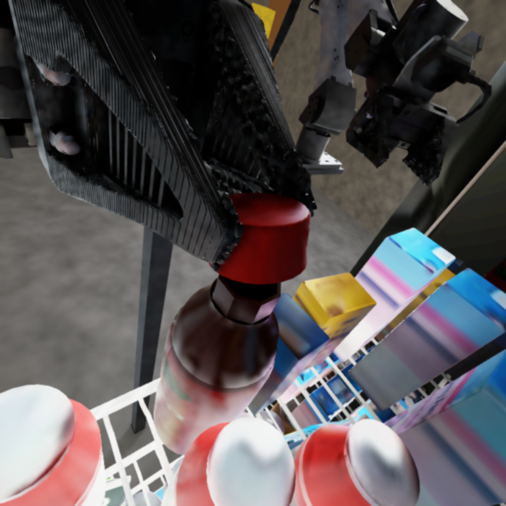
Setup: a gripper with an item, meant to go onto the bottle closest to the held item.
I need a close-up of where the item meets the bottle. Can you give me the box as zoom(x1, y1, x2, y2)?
zoom(160, 180, 350, 370)
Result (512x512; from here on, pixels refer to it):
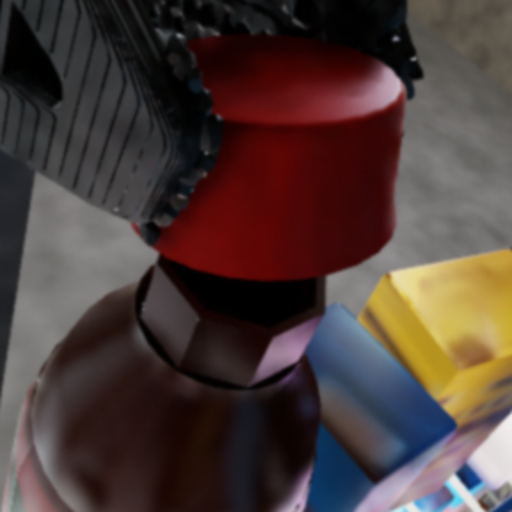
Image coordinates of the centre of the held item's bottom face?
[262, 203]
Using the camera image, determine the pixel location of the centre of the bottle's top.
[247, 264]
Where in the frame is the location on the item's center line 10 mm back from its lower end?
[266, 123]
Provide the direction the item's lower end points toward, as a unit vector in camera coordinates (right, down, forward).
[-0.04, 0.88, 0.48]
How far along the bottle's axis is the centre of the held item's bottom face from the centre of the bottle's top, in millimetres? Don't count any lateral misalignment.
15.9 mm
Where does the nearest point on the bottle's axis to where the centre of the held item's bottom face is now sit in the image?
[285, 177]
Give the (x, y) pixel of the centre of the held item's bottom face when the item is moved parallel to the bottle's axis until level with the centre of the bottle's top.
[224, 292]
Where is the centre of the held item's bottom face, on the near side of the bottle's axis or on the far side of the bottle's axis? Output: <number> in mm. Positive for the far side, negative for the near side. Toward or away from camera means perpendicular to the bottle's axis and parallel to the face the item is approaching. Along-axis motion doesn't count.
-6.7
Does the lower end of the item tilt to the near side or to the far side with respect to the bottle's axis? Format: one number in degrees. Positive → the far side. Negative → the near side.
-7
